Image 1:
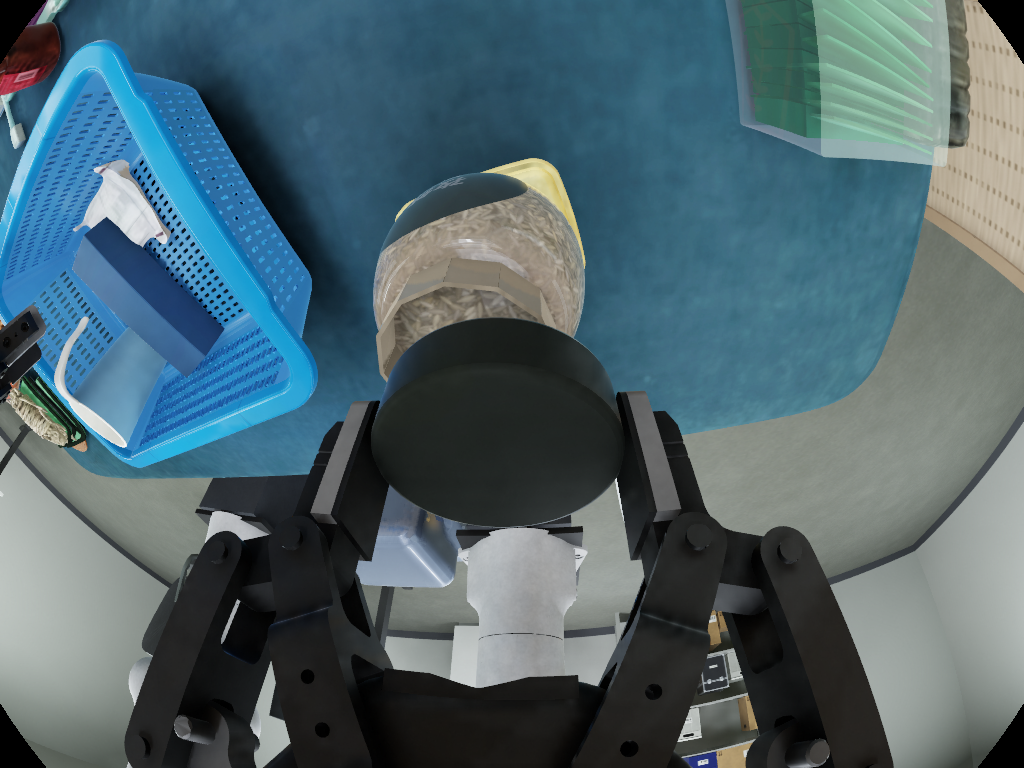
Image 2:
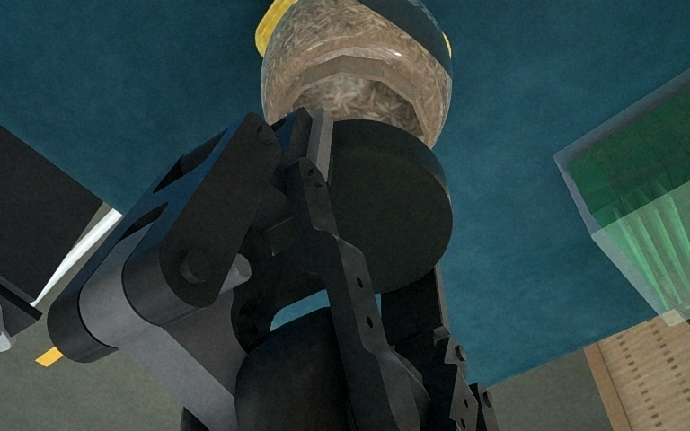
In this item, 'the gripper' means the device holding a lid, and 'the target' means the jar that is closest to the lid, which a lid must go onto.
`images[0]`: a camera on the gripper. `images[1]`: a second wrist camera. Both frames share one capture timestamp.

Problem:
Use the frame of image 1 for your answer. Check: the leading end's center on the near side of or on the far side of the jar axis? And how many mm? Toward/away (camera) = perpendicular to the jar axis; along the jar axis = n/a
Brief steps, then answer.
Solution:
Image 1: leading end at (499, 411), jar at (465, 364)
Image 2: leading end at (358, 195), jar at (351, 144)
Let g be the gap along the axis, d the offset away from image 1's camera, and s the offset to the right in image 1
s ≈ 11.4 mm
In image 1 it looks 11.2 mm out along the axis: 0.64 g + 0.77 d - 0.05 s = 11.2
In image 2 it looks 3.7 mm across the axis (right is positive): -0.9 d + 0.43 s = 3.7
Solving: g = 16.8 mm, d = 1.3 mm
=> far side, 1.3 mm
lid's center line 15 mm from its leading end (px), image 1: (497, 453)
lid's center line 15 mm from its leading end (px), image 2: (357, 222)
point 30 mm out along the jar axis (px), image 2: (348, 190)
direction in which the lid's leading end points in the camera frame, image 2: [0.05, -0.62, 0.79]
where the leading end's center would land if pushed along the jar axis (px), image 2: (359, 170)
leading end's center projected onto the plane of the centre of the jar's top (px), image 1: (502, 372)
